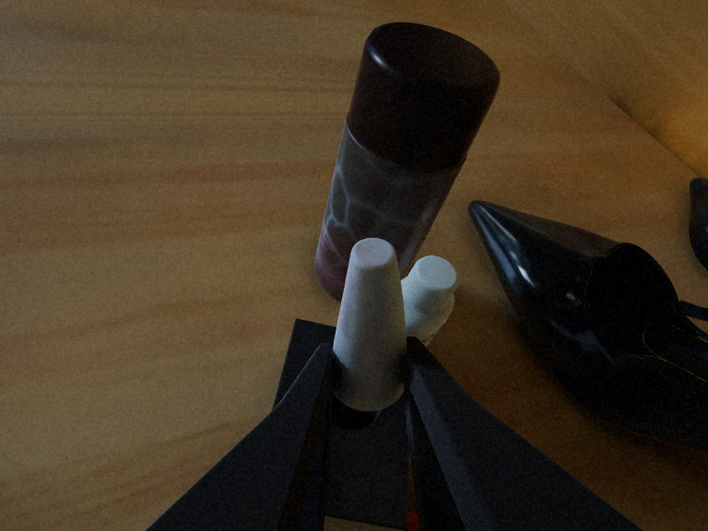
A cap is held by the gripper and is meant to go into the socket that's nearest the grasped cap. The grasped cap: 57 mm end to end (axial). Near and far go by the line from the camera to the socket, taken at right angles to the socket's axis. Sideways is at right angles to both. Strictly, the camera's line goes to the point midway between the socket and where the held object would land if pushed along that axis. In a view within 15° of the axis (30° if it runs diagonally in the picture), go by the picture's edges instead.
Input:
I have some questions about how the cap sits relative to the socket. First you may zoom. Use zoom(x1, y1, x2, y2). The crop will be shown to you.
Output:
zoom(240, 200, 570, 530)
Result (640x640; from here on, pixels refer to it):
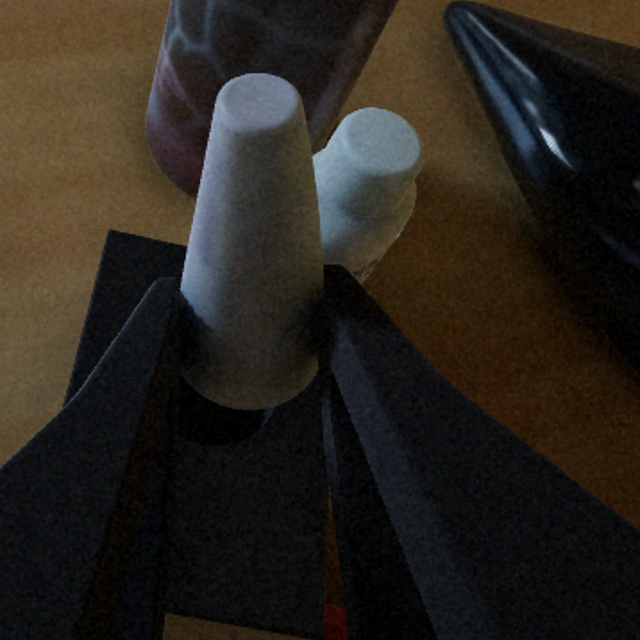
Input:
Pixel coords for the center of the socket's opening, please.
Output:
(211, 379)
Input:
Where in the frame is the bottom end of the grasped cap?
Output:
(247, 342)
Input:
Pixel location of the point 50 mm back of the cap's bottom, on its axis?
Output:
(257, 139)
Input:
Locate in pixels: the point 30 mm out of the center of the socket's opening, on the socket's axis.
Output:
(251, 303)
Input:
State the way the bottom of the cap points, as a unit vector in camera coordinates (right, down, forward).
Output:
[0.00, 0.64, 0.76]
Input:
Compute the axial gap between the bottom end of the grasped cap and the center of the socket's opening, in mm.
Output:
20.6 mm
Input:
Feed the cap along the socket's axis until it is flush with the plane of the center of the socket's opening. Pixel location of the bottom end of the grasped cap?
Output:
(220, 390)
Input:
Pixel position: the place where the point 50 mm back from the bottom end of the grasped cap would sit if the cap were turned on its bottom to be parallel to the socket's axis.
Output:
(354, 154)
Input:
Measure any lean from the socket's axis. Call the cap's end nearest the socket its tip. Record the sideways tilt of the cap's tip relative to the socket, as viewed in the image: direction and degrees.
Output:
Right, 11.4°
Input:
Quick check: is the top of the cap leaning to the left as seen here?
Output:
Yes.
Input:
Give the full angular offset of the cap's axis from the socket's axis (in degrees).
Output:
12.2 deg
